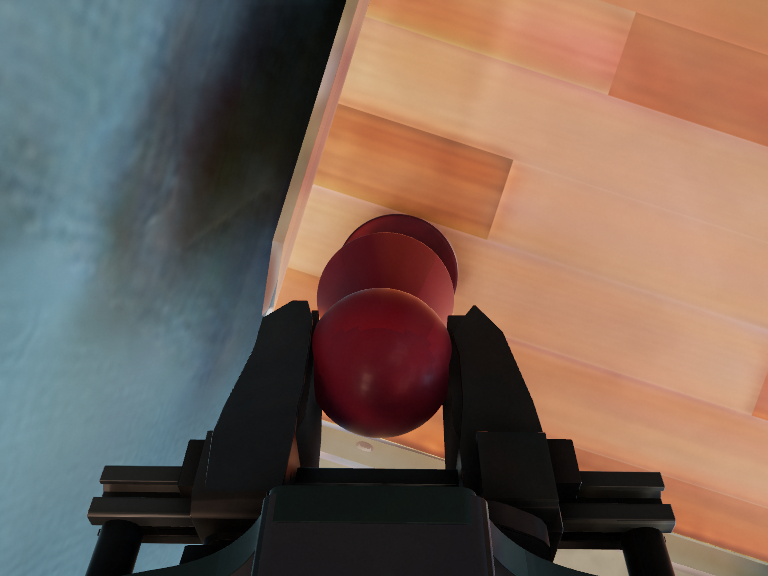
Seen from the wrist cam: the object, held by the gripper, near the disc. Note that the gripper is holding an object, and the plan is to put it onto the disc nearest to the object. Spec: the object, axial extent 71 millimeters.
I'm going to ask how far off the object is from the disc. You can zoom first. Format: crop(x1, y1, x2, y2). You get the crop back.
crop(240, 150, 510, 420)
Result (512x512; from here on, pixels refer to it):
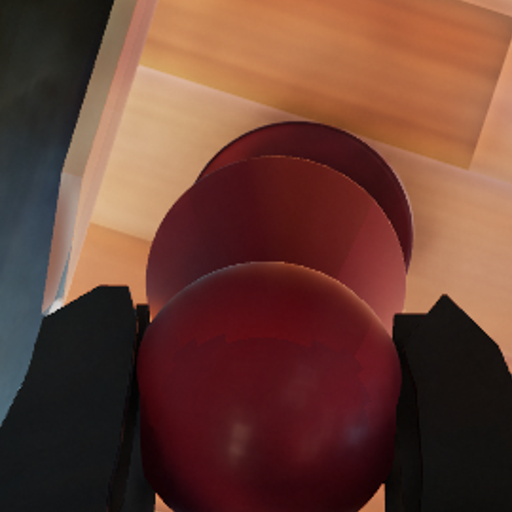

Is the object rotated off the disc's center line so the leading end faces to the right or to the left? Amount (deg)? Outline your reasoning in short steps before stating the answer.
Leading end at [275, 283]
50 mm back along its center line: [268, 389]
If it were straight, that would be at [271, 322]
The difference has a component of 2.9 px to the left
At about 8.82 px/mm, that's 2.9 / 8.82 = 0.3 mm
Its rear end leans asin(0.3 / 50) = 0° that way
=> 0°

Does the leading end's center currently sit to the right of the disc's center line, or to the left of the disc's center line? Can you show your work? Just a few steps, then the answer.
Leading end at [275, 283], disc at [296, 237]
Gap along the axis ≈ 28.2 mm
Pushed straight on, it lands at [277, 268]
Its miss has a component of 19.6 px to the left
Scale that way ≈ 5.81 px/mm
Offset = 19.6 / 5.81 = 3.4 mm
=> left

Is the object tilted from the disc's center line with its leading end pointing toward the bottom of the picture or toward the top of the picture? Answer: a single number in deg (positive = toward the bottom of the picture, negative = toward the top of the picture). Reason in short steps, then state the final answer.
Leading end at [275, 283]
50 mm back along its center line: [268, 389]
If it were straight, that would be at [271, 322]
The difference has a component of 67.6 px toward the bottom of the picture
At about 8.75 px/mm, that's 67.6 / 8.75 = 7.7 mm
Its rear end leans asin(7.7 / 50) = 9° that way, so its leading end points toward the top of the picture
=> -9

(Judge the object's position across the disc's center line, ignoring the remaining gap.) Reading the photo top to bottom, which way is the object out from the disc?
Toward the bottom

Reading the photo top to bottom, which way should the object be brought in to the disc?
Toward the top
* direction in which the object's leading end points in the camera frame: [0.02, -0.23, 0.97]
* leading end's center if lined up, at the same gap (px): [298, 248]
